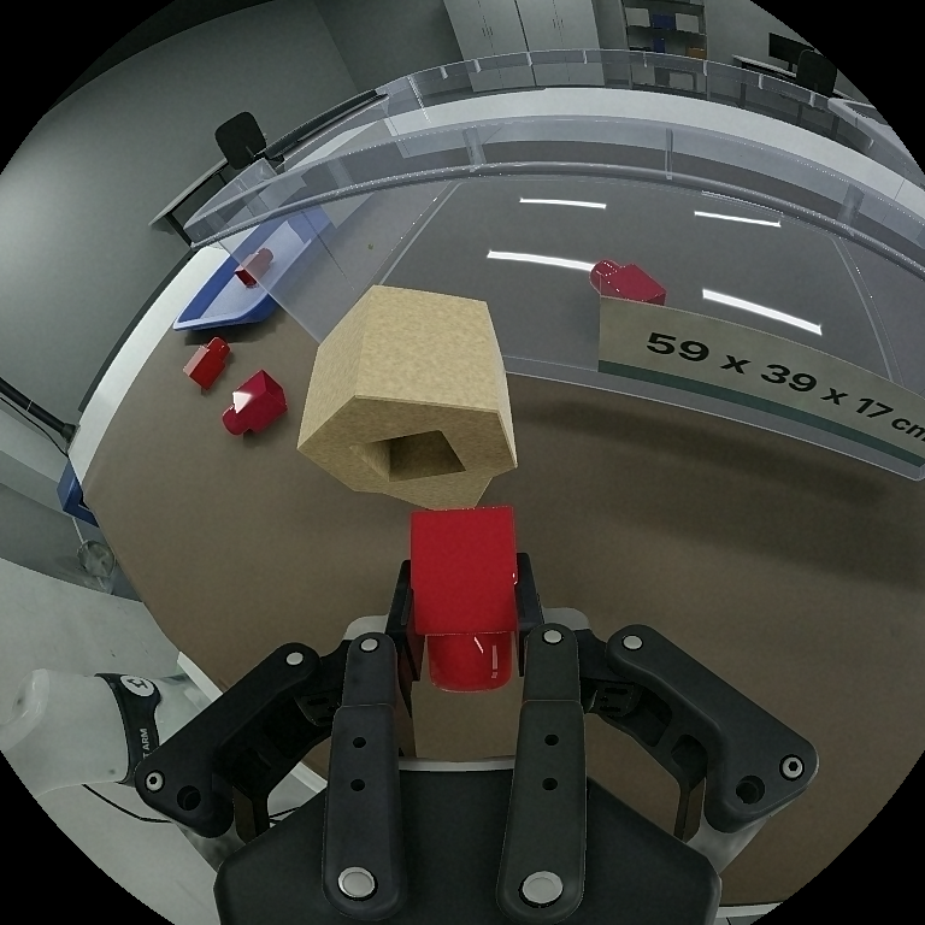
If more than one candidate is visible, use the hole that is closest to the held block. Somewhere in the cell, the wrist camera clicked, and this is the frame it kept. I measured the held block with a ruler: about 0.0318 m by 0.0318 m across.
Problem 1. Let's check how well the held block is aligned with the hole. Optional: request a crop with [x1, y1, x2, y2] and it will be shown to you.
[350, 360, 750, 760]
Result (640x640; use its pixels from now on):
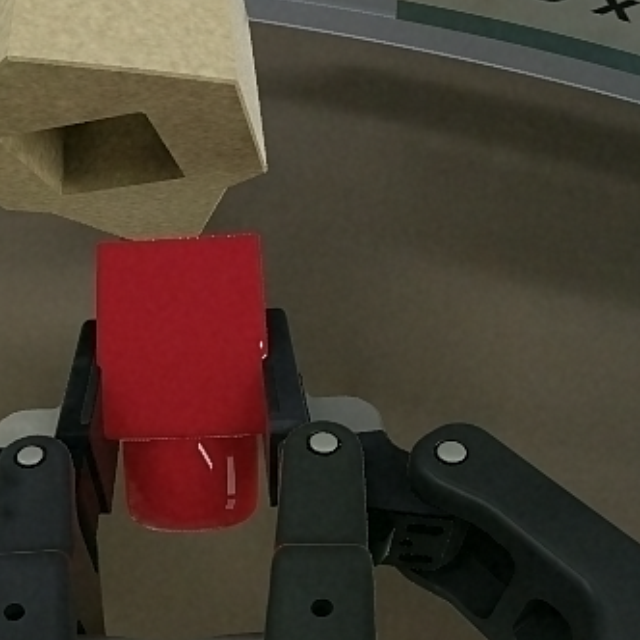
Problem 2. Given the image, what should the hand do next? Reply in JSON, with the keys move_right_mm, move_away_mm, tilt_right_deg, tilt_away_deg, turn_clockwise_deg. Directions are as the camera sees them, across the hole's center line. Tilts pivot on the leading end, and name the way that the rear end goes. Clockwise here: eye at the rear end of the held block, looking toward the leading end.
{"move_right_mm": -19.3, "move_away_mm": 4.8, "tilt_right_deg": 0, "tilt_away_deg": -1, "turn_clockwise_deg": -10}
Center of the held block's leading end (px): (182, 259)
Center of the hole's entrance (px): (96, 159)
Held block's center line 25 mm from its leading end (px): (187, 374)
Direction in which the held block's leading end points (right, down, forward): [-0.04, -0.91, 0.41]
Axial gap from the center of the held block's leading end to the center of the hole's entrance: 26.7 mm
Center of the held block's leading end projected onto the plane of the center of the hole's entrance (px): (177, 149)
